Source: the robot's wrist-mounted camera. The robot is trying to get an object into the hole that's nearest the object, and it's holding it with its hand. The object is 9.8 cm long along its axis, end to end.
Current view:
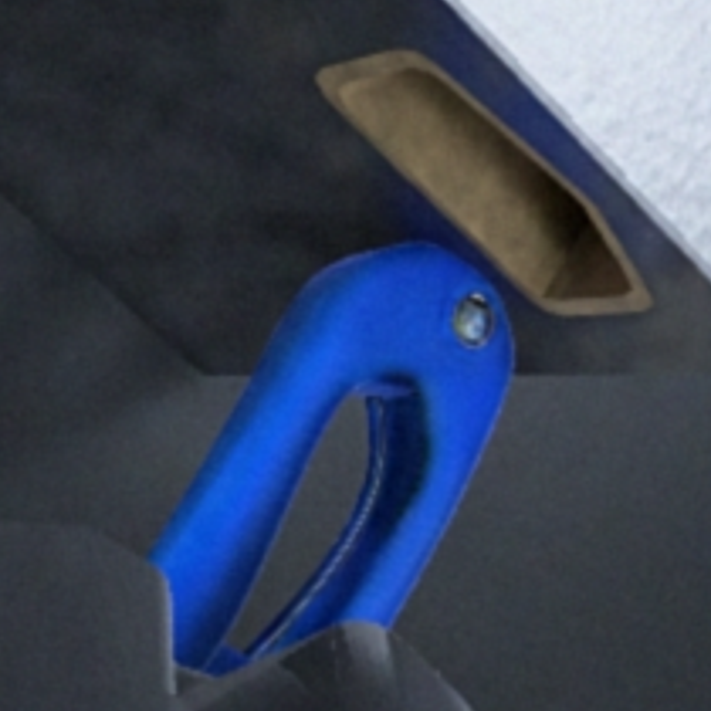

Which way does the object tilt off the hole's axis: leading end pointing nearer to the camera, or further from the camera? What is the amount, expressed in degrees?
Further, 6 deg
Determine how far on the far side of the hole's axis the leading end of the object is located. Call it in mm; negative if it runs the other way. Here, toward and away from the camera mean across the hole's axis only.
15
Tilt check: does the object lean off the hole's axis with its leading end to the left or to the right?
Left
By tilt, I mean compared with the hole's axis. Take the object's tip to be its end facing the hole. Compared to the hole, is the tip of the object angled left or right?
Left.
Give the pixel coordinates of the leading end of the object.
x=450, y=273
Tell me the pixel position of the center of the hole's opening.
x=495, y=189
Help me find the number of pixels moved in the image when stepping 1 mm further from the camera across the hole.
6.0
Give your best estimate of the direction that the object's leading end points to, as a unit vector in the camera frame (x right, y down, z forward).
[0.46, -0.80, 0.38]
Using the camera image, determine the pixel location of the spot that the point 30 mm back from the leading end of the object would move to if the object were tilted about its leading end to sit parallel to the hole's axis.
x=239, y=587
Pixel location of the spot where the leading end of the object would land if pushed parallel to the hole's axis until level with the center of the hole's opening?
x=456, y=264
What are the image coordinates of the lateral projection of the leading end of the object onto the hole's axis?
x=489, y=198
